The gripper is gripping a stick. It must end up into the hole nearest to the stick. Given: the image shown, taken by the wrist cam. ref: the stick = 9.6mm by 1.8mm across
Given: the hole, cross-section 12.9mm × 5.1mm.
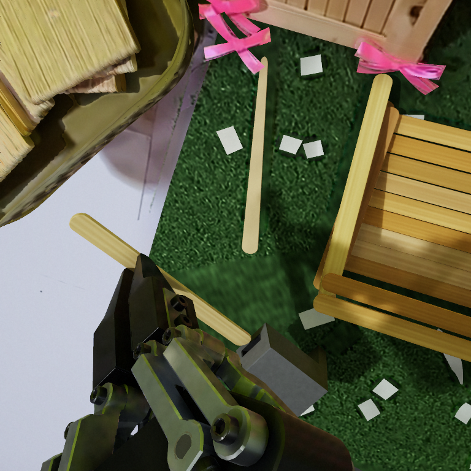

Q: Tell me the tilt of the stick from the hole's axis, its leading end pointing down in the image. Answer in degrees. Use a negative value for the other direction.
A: -1
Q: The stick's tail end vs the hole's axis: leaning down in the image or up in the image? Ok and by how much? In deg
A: 1° down
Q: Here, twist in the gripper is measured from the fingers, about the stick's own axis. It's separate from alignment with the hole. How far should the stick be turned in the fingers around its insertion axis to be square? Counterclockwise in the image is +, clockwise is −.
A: 12°
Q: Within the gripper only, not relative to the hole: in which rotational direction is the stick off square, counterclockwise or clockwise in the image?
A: Clockwise
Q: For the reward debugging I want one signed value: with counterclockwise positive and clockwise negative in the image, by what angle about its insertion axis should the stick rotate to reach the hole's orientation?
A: 12°
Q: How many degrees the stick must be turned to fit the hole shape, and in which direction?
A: 12° counterclockwise
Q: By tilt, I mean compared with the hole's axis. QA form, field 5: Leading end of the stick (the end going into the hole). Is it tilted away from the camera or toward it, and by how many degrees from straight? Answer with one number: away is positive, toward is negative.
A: 16°
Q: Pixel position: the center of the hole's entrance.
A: x=251, y=345
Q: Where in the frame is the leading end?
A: x=247, y=342
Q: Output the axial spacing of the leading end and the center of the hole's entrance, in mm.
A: 2.5
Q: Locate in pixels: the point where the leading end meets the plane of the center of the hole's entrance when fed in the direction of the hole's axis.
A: x=250, y=345
